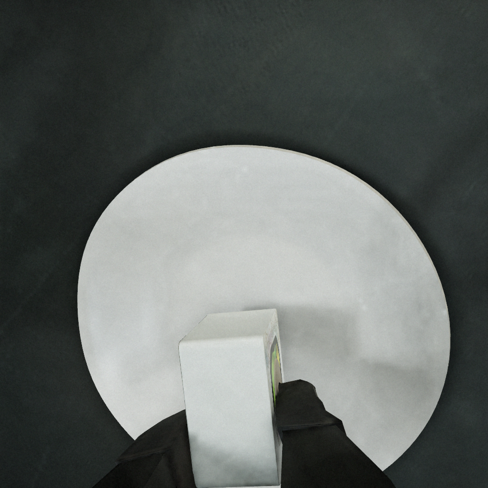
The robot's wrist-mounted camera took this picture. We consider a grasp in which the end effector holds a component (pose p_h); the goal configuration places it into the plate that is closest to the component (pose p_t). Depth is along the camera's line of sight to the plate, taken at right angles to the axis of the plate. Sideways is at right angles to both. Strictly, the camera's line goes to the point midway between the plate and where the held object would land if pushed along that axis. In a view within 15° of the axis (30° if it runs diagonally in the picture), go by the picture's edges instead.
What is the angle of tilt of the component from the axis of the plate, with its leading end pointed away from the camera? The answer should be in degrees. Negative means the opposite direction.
+11
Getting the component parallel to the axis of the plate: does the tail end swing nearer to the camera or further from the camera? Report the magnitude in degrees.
11 degrees further
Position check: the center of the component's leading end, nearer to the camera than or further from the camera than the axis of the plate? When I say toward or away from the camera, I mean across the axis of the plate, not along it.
Further
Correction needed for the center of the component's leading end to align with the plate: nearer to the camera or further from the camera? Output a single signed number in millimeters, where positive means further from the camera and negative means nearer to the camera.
-6.5
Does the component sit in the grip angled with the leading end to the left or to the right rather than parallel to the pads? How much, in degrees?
1 degree left
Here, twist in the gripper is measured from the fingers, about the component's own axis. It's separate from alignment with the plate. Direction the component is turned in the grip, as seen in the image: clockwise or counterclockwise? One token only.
clockwise
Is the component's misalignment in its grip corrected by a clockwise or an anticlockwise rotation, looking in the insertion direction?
Anticlockwise
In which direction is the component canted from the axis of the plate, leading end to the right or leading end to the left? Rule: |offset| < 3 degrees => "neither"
neither
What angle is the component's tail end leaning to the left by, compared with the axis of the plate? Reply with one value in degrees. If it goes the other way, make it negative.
-1
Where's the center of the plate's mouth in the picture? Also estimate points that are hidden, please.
x=245, y=337
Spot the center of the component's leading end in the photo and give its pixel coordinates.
x=249, y=369
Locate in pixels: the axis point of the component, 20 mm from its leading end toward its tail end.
x=239, y=391
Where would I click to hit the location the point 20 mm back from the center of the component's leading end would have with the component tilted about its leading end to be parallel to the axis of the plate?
x=232, y=402
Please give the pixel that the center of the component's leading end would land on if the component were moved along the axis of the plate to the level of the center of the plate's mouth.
x=252, y=361
